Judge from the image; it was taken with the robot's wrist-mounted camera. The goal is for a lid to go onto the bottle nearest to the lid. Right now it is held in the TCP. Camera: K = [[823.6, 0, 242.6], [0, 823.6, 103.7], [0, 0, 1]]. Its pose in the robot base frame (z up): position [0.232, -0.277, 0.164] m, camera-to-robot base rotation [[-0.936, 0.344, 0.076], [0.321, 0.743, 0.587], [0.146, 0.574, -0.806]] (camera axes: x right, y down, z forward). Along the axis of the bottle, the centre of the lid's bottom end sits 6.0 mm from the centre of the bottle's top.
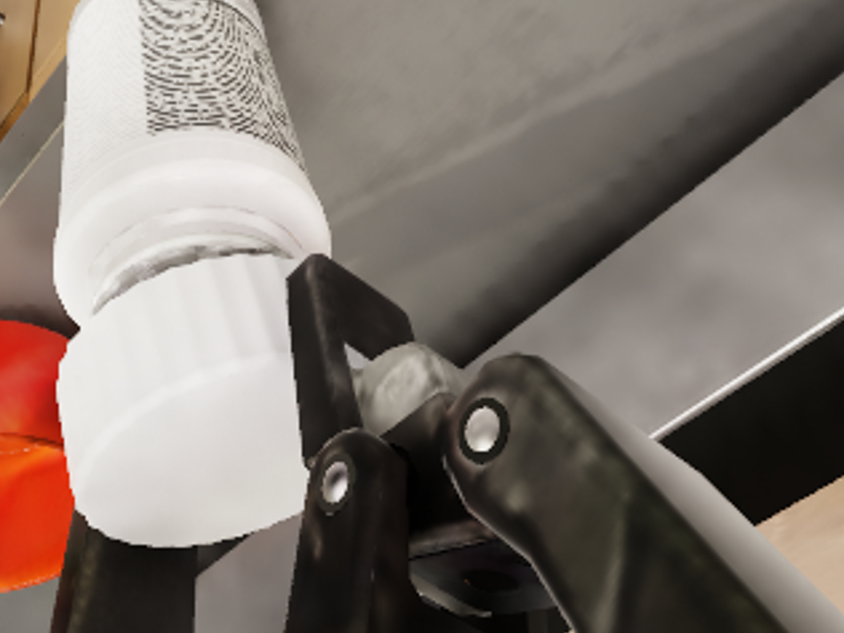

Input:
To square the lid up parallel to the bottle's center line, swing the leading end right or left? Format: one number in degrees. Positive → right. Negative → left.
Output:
7

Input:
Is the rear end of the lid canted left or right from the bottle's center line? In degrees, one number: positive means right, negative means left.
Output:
7

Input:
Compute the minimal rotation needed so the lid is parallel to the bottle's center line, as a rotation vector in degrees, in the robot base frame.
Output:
[5, 6, 0]

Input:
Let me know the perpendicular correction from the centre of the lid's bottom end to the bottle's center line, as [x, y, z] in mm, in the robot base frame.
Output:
[0.4, -0.5, 0.0]

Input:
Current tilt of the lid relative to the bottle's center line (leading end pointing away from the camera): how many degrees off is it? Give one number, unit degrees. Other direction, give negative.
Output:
-3

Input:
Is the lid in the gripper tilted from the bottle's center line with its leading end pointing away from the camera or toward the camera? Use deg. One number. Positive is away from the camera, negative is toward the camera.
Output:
-3

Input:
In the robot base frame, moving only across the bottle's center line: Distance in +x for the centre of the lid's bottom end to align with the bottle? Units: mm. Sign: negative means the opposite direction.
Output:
0.4

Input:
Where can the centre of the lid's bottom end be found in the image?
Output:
(209, 358)

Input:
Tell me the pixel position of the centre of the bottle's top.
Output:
(202, 330)

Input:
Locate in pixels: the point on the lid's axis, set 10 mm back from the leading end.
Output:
(224, 410)

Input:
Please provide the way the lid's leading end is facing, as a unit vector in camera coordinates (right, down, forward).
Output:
[-0.27, -0.59, 0.76]

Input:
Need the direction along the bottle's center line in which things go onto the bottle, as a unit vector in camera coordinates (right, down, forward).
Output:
[-0.15, -0.57, 0.81]

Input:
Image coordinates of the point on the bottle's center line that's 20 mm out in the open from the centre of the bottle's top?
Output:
(216, 431)

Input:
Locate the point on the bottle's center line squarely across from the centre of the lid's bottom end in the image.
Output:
(206, 358)

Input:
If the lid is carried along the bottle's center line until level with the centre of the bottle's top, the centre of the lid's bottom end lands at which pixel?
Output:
(205, 331)

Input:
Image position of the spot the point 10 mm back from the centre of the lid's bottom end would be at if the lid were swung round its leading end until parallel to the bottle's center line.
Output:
(216, 410)
